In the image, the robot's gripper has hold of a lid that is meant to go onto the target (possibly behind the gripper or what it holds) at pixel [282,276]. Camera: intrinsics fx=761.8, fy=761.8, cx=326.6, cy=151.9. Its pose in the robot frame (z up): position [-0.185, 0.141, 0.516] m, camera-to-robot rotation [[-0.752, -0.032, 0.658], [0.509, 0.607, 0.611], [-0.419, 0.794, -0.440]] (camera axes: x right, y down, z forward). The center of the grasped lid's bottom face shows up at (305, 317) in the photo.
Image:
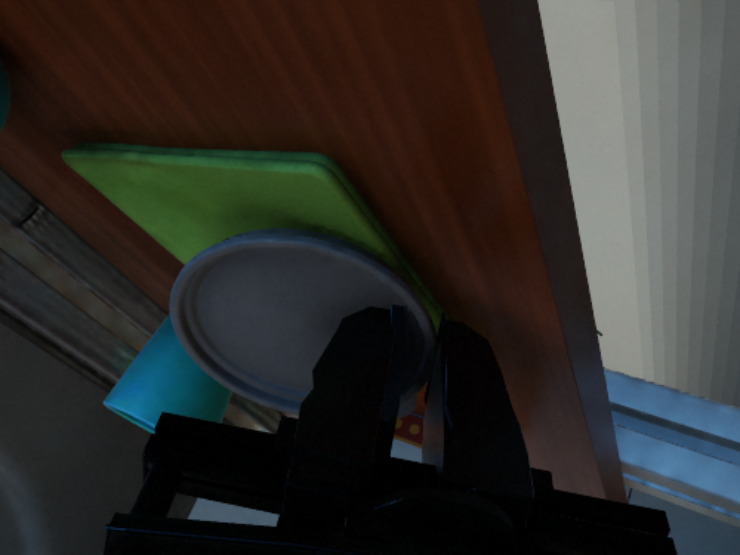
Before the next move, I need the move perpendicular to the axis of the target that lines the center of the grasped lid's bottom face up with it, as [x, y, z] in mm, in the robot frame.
[24.2, 10.0, 0.0]
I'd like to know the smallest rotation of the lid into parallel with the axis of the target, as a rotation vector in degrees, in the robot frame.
[-12, 23, 0]
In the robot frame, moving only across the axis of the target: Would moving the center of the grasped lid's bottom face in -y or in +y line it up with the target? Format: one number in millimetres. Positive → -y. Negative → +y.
-10
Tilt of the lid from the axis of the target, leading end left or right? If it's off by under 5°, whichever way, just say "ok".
left
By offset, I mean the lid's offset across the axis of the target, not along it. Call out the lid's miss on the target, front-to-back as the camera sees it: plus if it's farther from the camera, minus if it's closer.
-24 mm
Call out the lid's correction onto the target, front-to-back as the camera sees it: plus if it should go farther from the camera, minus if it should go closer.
+24 mm
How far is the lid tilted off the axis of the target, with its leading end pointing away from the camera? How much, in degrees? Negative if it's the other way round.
25
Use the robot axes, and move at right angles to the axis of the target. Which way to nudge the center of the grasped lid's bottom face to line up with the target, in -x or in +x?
+x
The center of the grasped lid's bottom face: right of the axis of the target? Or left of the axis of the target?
right
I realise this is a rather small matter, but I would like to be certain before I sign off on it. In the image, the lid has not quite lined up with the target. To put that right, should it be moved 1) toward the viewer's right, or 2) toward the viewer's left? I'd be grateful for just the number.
2
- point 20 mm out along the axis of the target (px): (249, 340)
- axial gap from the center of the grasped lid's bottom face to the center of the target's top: 14 mm
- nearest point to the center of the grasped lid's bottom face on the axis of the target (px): (260, 319)
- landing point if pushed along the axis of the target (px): (328, 270)
